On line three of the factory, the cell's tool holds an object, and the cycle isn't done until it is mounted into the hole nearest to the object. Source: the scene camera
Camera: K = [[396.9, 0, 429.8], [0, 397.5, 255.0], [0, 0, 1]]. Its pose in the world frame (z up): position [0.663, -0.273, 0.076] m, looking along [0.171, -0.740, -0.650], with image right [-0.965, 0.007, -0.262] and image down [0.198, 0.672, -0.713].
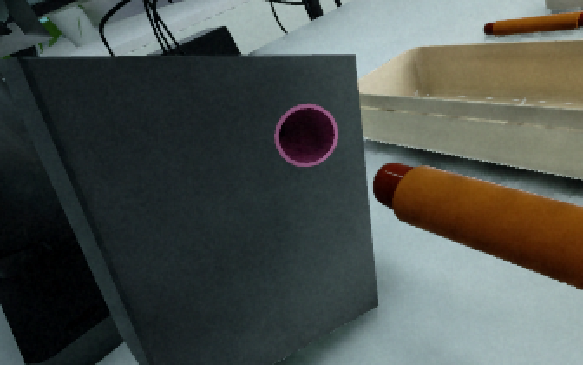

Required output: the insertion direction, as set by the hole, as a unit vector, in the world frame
[0.76, -0.65, 0.00]
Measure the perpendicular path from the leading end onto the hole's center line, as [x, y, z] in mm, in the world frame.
[-2.1, -2.4, 3.7]
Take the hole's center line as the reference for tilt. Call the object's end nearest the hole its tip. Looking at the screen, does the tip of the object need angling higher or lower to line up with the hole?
Lower
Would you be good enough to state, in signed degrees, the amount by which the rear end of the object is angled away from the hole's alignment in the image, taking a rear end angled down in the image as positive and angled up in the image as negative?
+2°
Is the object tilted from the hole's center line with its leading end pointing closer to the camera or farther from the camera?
closer
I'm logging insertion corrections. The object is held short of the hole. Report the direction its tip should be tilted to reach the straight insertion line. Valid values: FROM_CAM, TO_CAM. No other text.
FROM_CAM
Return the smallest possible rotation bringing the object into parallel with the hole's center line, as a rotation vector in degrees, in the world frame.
[2, 3, 0]
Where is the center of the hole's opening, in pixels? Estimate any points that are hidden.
(308, 136)
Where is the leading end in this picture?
(382, 182)
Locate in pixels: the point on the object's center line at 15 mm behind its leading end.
(456, 205)
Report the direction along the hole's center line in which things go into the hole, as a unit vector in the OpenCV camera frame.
[-0.73, -0.29, 0.61]
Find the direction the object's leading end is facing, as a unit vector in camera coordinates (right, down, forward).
[-0.75, -0.33, 0.57]
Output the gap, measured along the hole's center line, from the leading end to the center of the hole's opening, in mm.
23.4
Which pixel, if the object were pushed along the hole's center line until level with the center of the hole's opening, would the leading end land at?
(304, 161)
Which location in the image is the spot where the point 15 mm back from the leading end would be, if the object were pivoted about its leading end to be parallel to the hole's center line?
(454, 201)
